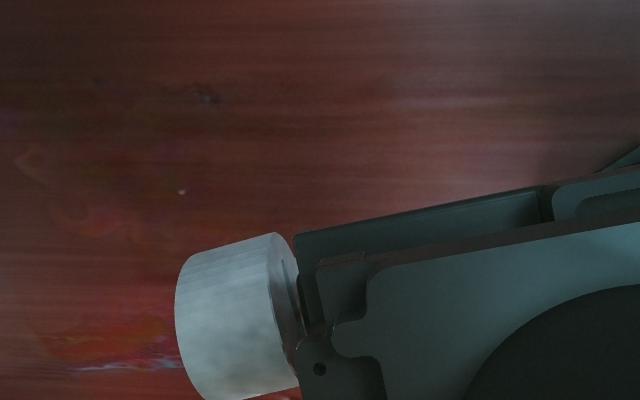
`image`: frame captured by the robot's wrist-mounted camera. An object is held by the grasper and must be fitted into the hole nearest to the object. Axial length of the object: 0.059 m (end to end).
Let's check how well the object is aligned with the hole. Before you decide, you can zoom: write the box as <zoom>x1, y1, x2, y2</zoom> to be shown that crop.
<zoom>210, 170, 440, 400</zoom>
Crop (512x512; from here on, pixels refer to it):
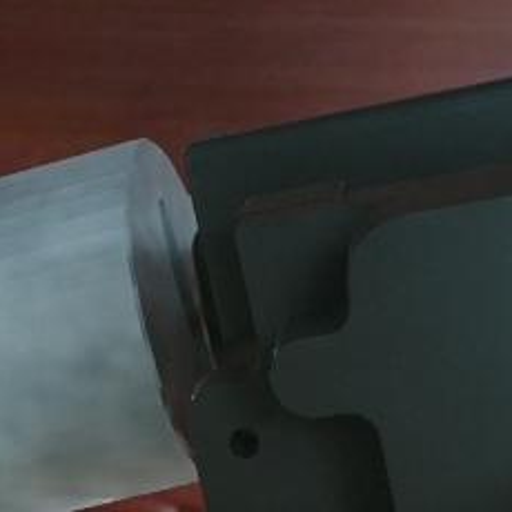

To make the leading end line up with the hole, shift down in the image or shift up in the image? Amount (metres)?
0.0060 m up

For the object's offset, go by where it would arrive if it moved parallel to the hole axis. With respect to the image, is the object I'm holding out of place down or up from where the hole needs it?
down

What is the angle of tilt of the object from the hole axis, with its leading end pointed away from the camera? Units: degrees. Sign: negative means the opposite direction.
-9

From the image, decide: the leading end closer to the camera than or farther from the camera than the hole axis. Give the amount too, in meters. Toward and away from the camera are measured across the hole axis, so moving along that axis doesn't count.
0.0007 m closer

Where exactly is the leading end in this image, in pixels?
(206, 325)

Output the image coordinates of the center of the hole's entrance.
(186, 296)

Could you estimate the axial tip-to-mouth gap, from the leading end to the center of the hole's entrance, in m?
0.0028

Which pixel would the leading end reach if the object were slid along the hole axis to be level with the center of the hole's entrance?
(192, 328)
